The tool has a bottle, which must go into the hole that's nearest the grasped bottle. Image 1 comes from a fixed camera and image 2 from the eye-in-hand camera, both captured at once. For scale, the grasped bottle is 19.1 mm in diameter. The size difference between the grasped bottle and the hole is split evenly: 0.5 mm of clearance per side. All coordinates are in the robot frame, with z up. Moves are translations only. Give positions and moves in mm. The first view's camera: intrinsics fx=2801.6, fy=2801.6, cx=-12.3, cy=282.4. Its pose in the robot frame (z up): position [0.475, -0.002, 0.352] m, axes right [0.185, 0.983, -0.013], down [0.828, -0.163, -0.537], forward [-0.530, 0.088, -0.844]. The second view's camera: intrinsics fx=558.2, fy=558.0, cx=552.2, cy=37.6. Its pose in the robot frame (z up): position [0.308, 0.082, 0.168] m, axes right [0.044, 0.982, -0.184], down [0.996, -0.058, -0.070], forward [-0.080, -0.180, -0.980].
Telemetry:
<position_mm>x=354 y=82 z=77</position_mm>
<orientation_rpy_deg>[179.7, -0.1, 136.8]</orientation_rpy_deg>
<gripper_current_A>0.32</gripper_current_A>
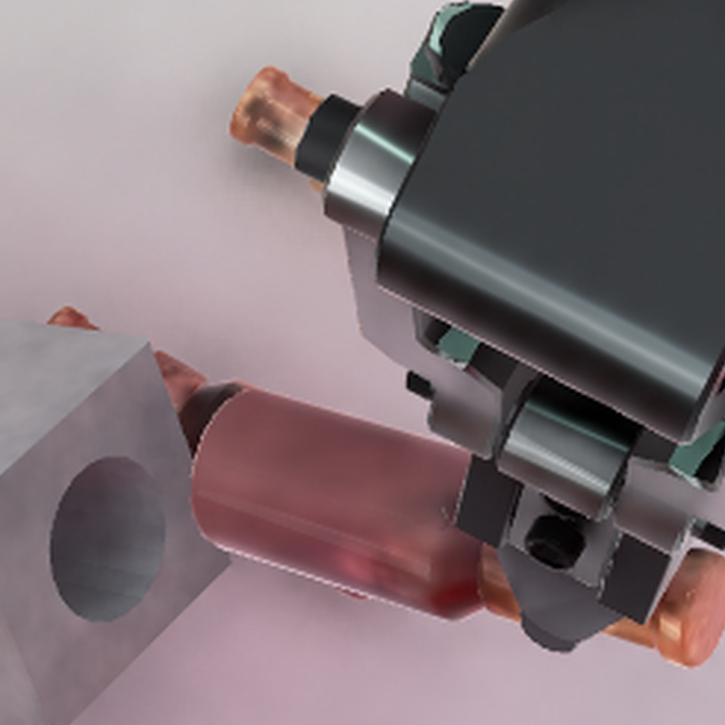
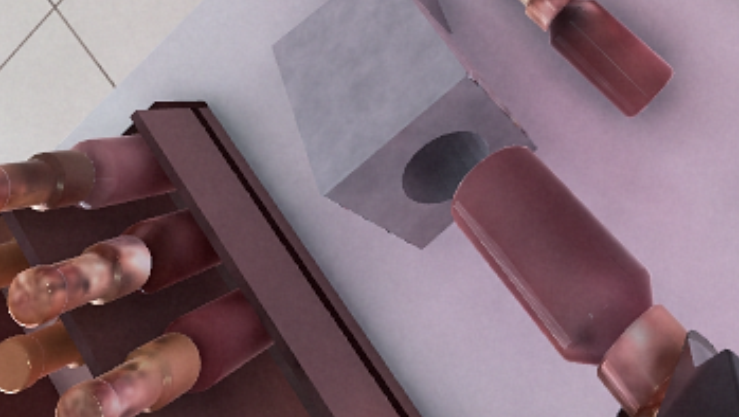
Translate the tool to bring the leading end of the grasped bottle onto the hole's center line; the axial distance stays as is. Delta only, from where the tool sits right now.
x=9 y=-4 z=-5
